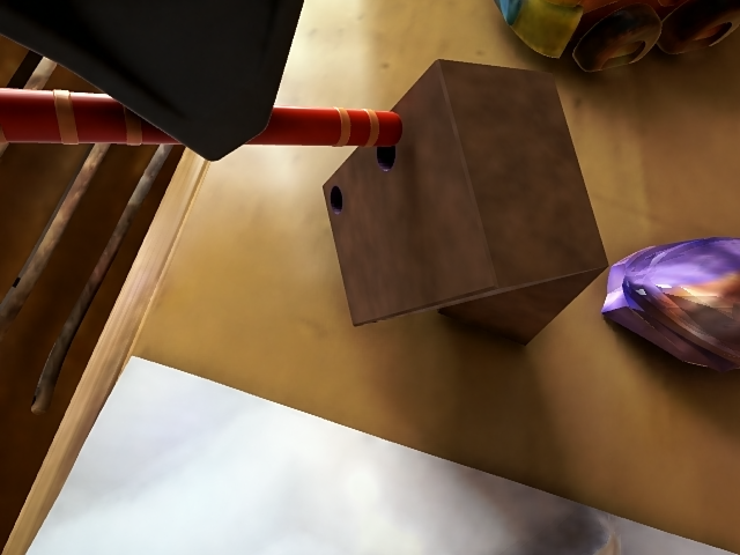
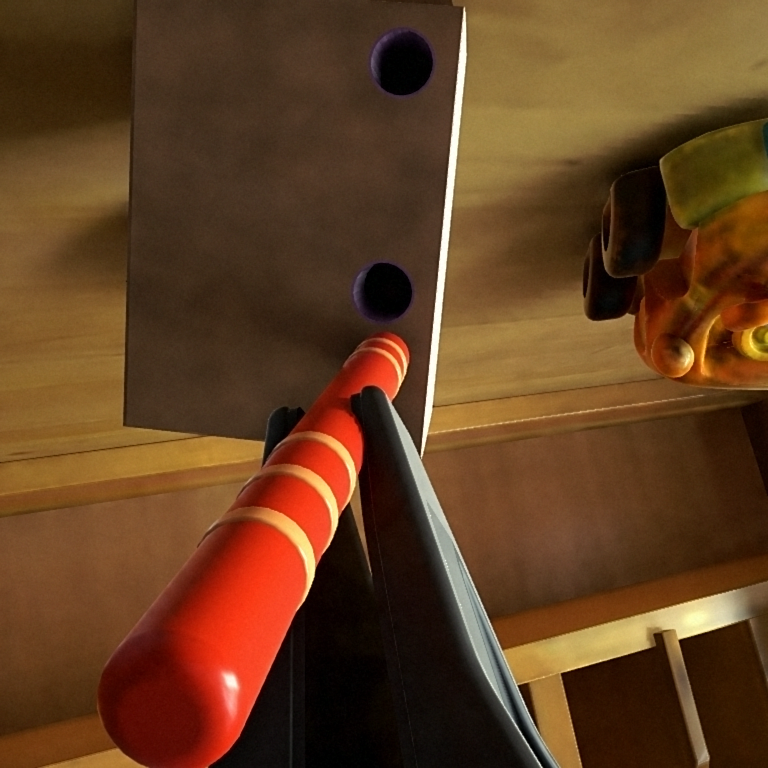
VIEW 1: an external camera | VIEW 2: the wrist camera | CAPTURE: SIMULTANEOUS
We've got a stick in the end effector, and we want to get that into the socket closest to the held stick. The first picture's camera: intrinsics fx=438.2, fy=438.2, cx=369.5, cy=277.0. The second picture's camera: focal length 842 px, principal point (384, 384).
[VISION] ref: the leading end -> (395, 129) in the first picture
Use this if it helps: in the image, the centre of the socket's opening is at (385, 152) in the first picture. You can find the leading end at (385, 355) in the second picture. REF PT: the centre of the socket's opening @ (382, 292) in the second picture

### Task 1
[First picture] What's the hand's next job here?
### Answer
Swing the stick's rear end 3° to the far side, pivoting on its leading end. Shift the stick 5.2 mm toward the bottom of the picture and 7.1 mm to the far side. Then guide it straight in.

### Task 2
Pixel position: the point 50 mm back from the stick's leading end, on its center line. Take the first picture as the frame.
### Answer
(144, 120)

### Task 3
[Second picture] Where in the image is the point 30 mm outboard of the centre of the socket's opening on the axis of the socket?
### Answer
(354, 313)

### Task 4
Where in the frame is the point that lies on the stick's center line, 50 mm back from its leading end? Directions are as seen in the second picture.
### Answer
(313, 469)

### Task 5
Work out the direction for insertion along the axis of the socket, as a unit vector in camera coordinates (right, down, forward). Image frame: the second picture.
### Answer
[0.10, -0.18, 0.98]

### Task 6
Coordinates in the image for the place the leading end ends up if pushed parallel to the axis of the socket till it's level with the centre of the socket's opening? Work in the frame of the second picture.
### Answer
(386, 353)

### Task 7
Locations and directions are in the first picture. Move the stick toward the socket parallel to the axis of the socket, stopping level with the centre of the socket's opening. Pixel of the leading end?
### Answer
(403, 129)
